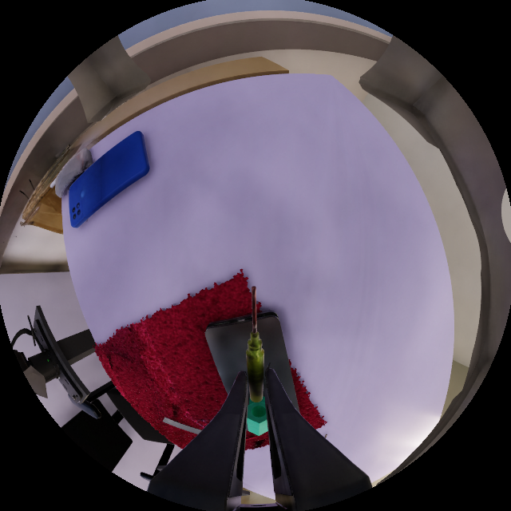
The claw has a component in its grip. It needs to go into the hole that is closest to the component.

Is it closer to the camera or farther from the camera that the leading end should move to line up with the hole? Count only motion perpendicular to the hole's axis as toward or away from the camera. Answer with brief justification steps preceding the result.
Leading end at (256, 397), hole at (258, 411)
Gap along the axis ≈ 21.6 mm
Pushed straight in, it lands at (256, 409)
Its miss has a component of 2.4 px farther from the camera
Scale that way ≈ 1.13 px/mm
Offset = 2.4 / 1.13 = 2.1 mm
So: Closer
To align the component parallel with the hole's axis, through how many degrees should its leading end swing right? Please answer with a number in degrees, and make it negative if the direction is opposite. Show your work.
Leading end at (256, 397)
50 mm back along its center line: (254, 348)
If it were straight, that would be at (256, 352)
The difference has a component of 1.2 px left
At about 2.17 px/mm, that's 1.2 / 2.17 = 0.6 mm
Its tail end leans asin(0.6 / 50) = 1° that way, so its leading end points right
So: -1
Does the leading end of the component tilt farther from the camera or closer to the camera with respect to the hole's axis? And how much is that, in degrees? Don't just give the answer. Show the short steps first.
If it were straight, the component would be seen about 25° from end-on
It's seen about 29° from end-on
Its tail end leans 29 - 25 = 4° farther from the camera, so its leading end points closer to the camera
So: 4 degrees closer
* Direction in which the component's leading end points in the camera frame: [0.02, 0.96, 0.27]
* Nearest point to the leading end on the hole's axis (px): (259, 400)
